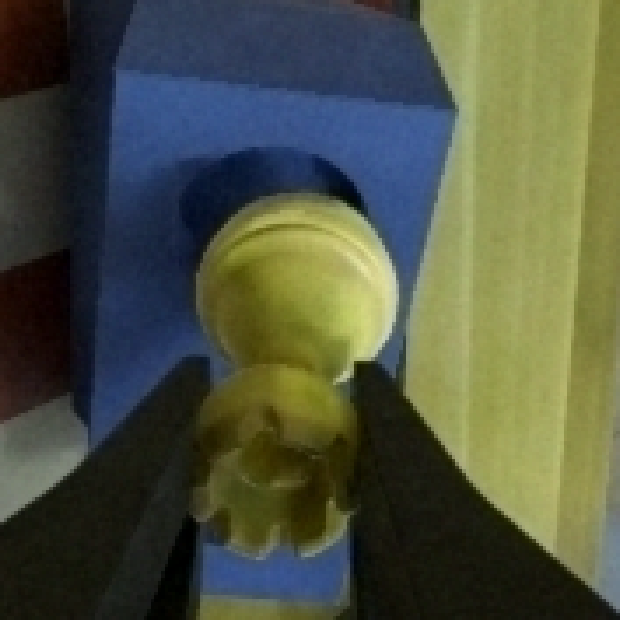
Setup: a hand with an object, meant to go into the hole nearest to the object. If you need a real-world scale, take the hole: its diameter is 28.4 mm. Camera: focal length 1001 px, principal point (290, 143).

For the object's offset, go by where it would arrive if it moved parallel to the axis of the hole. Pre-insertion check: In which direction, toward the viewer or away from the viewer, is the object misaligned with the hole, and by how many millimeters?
Toward the viewer, 2.1 mm
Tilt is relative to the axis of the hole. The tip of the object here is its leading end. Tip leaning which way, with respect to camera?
Away from the camera.
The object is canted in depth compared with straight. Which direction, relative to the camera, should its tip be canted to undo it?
Toward the camera
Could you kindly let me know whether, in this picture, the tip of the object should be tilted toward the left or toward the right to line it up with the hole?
The tip should be tilted toward the left.
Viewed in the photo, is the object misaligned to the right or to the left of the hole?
Right
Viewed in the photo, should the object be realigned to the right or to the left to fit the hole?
Left
